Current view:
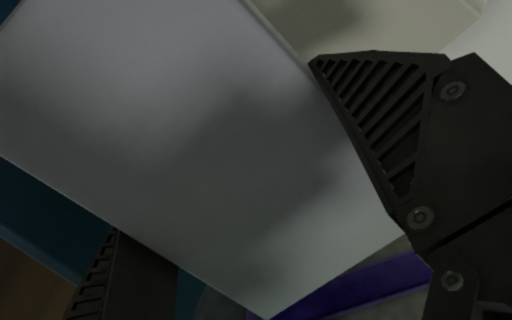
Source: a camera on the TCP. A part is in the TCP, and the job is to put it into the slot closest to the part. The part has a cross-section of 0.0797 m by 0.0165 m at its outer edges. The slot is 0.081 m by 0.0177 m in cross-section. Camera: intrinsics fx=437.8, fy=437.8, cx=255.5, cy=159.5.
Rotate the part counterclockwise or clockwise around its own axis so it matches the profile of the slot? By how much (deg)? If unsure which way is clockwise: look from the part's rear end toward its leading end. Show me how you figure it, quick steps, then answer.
Across its leading end, its midline runs from [265, 307] to [426, 202]
Matched to the slot, that would run from [265, 306] to [427, 203]
So it's rolled about 1° counterclockwise
So: clockwise, 1°
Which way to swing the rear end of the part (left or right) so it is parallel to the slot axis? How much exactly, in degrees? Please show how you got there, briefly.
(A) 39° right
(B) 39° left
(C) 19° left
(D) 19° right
Leading end at [340, 258]
50 mm back along its center line: [255, 189]
If it were straight, that would be at [293, 158]
The difference has a component of 46.8 px left
At about 2.93 px/mm, that's 46.8 / 2.93 = 16.0 mm
Its rear end leans asin(16.0 / 50) = 19° that way, so its leading end points right
So: D
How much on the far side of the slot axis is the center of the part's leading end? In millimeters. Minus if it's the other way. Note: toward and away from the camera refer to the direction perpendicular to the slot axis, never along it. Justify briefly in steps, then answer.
Leading end at [340, 258], slot at [352, 289]
Gap along the axis ≈ 18.0 mm
Pushed straight in, it lands at [354, 288]
Its miss has a component of 0.1 px farther from the camera
Scale that way ≈ 1.89 px/mm
Offset = 0.1 / 1.89 = 0.1 mm
So: 0.1
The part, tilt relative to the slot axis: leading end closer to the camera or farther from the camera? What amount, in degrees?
farther, 5°
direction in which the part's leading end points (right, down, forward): [0.66, 0.58, 0.47]
